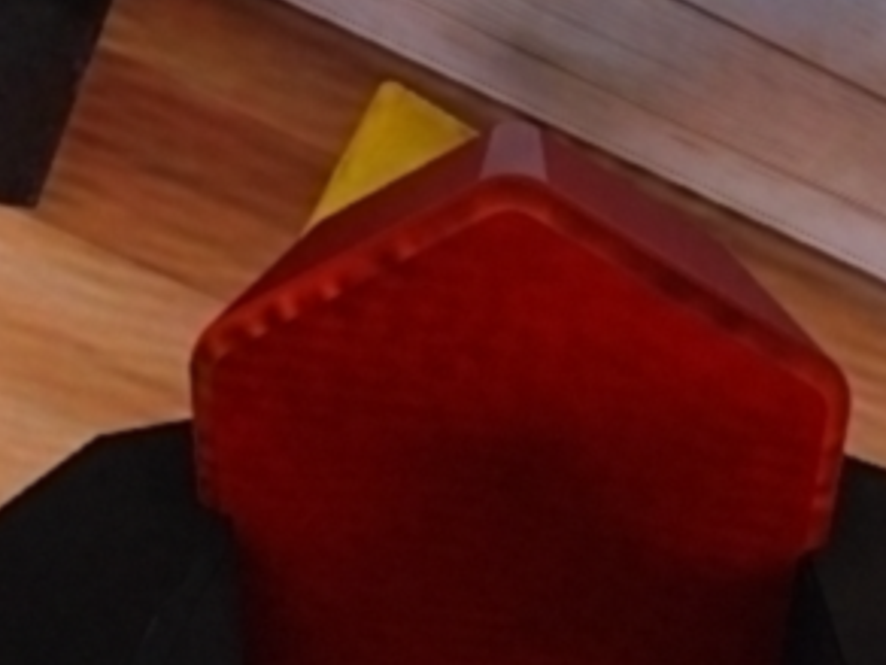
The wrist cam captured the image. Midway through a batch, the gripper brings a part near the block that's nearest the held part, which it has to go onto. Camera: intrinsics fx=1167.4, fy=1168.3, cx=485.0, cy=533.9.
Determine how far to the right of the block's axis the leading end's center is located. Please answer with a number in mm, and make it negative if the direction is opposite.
6.8

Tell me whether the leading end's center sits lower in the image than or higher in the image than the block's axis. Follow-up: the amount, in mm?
5.6 mm lower

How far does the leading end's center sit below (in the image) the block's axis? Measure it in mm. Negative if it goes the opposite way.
5.6

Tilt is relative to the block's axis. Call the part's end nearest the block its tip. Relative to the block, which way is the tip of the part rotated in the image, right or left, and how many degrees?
Right, 2 degrees

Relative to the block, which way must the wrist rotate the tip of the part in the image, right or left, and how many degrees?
Left, 2 degrees

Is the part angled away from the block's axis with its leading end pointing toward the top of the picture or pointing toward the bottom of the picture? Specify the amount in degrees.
8° up

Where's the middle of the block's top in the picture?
(441, 296)

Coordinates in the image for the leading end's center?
(514, 363)

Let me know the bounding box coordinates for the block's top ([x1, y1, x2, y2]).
[242, 78, 645, 494]

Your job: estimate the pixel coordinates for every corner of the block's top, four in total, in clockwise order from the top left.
(384, 78), (645, 236), (493, 494), (242, 354)

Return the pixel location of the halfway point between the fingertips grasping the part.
(508, 545)

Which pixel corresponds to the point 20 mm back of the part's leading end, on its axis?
(512, 433)

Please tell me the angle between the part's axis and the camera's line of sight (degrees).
15

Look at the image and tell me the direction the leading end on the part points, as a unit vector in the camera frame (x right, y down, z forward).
[0.03, -0.40, 0.92]

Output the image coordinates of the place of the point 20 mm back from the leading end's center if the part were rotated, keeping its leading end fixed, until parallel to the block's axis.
(521, 397)

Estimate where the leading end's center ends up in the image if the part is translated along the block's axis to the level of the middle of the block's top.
(512, 354)
